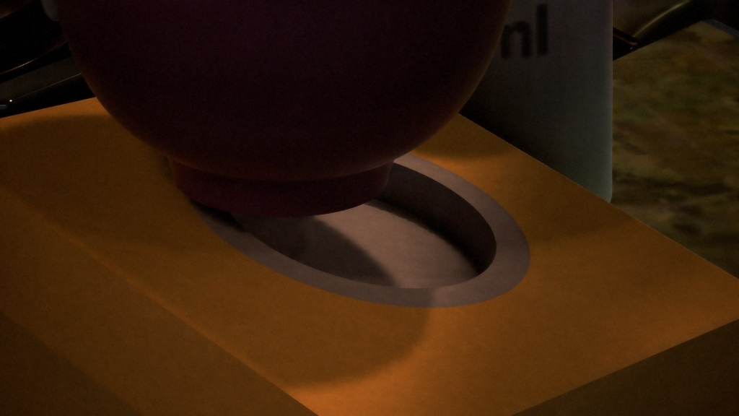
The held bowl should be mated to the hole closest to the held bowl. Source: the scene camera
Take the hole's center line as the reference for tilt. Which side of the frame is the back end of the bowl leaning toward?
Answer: Left

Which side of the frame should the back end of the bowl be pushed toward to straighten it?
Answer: Right

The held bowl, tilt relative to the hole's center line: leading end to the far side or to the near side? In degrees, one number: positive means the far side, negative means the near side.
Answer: -4

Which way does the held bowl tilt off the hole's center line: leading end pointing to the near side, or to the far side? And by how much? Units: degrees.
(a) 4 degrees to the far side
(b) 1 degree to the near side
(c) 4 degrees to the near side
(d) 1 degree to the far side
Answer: c

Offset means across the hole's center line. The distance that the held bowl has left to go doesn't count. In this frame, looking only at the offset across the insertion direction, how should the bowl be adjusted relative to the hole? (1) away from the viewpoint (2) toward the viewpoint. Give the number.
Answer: 1
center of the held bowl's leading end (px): (280, 176)
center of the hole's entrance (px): (358, 213)
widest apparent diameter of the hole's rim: 284 px
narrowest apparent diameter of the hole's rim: 124 px
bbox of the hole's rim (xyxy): [219, 145, 496, 287]
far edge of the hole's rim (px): (372, 155)
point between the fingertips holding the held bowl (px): (82, 2)
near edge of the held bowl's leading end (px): (266, 217)
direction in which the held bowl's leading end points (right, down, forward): [-0.03, 0.93, 0.37]
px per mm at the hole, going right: 4.1
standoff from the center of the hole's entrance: 8.9 mm
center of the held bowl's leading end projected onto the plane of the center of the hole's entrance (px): (272, 209)
